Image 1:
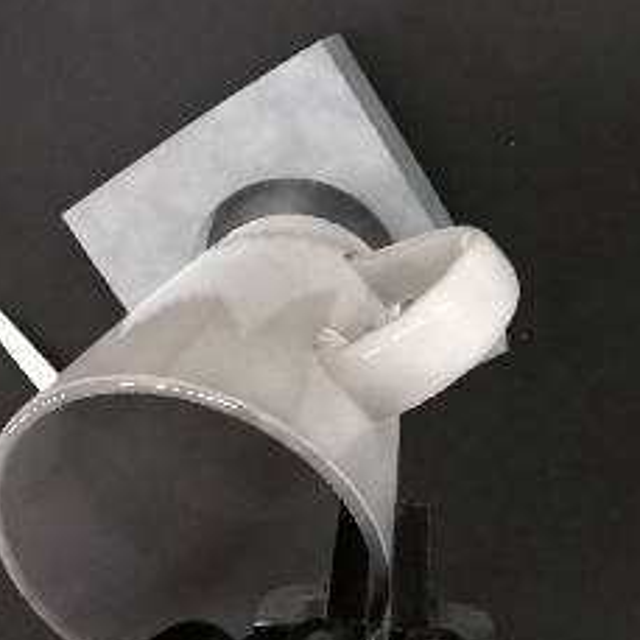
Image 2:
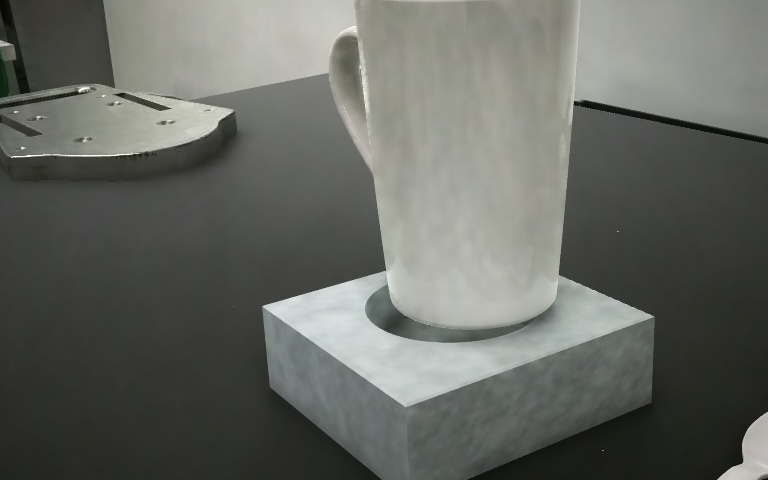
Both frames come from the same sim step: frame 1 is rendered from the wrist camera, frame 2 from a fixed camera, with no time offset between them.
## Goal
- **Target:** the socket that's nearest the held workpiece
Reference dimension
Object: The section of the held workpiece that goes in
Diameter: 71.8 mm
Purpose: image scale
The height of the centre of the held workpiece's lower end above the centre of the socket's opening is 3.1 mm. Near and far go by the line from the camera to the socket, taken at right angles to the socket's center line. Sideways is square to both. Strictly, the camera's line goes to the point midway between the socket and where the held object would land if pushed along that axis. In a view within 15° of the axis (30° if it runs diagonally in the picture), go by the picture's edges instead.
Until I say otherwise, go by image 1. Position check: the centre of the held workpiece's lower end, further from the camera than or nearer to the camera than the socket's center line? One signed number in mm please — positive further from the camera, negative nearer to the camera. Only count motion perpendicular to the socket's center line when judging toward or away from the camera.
7.0

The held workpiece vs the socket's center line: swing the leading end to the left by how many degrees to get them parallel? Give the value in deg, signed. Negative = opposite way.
1
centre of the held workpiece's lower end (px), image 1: (297, 312)
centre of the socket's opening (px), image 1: (294, 284)
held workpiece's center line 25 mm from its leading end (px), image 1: (281, 344)
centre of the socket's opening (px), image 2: (452, 304)
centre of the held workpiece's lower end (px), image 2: (472, 294)
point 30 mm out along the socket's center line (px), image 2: (450, 236)
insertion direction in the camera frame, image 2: [0.05, 0.94, 0.34]
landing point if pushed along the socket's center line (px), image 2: (472, 301)
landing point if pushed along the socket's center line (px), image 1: (299, 308)
